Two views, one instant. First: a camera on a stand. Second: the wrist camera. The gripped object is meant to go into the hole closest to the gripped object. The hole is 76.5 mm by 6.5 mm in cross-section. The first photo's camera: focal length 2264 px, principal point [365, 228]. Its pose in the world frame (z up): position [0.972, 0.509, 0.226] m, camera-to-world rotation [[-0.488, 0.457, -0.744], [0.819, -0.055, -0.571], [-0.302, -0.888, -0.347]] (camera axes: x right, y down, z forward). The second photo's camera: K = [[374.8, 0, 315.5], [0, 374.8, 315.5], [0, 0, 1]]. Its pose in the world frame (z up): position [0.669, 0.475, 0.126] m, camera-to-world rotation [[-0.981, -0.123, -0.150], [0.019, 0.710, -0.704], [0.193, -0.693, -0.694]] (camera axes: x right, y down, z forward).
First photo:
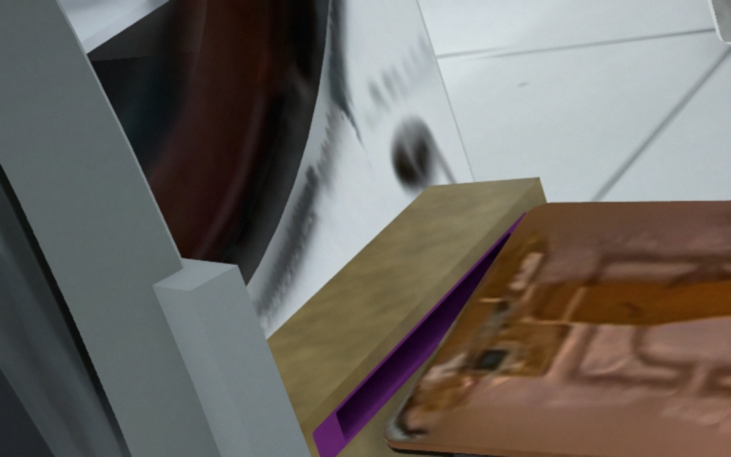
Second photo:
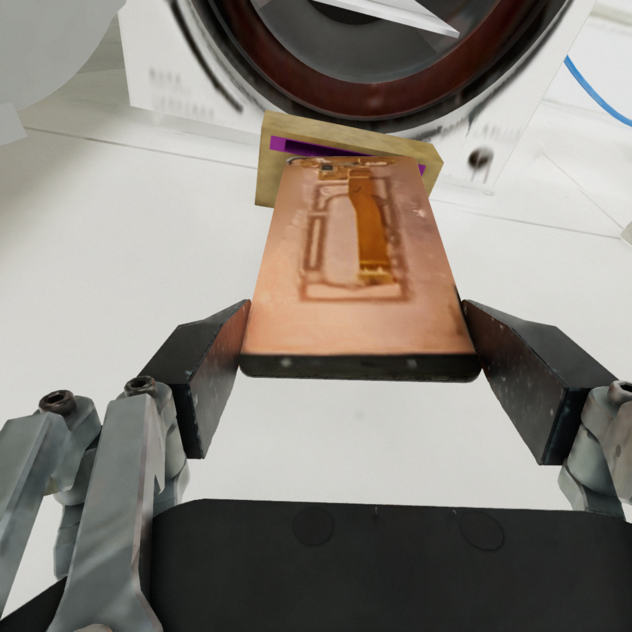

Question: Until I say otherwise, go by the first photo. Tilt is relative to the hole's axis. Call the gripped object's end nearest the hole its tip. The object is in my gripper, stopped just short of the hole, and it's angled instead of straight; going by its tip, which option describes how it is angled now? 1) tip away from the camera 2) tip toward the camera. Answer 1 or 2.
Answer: 1
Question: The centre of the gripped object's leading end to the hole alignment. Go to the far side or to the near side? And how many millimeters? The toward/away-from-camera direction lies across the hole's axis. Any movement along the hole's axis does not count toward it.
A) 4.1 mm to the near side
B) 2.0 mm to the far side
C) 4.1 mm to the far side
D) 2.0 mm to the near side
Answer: B
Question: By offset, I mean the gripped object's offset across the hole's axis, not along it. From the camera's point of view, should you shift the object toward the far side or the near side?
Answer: The far side
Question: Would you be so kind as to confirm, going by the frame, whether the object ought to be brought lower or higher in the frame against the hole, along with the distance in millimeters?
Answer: Lower, 1.8 mm
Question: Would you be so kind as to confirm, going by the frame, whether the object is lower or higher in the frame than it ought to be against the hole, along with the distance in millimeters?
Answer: Higher, 1.8 mm
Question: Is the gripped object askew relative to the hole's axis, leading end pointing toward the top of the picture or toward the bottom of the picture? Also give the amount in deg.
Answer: Up, 3°
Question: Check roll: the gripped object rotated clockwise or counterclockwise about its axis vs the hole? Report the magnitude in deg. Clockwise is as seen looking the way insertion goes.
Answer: Counterclockwise, 12°
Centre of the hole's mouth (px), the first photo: [432, 330]
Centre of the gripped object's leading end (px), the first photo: [459, 321]
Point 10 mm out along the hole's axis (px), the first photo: [473, 329]
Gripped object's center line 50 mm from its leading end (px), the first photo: [675, 326]
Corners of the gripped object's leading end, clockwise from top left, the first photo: [527, 208], [532, 218], [384, 444], [378, 433]
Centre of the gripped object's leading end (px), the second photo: [350, 158]
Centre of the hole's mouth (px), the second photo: [349, 157]
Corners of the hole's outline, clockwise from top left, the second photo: [285, 139], [412, 164], [408, 174], [284, 150]
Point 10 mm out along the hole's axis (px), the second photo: [350, 164]
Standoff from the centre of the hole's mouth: 7.9 mm
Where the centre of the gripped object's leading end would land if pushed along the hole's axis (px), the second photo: [348, 153]
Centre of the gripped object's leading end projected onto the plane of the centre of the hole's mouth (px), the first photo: [426, 322]
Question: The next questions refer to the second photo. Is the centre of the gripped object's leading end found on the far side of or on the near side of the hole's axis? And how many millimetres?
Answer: Near side, 2.7 mm
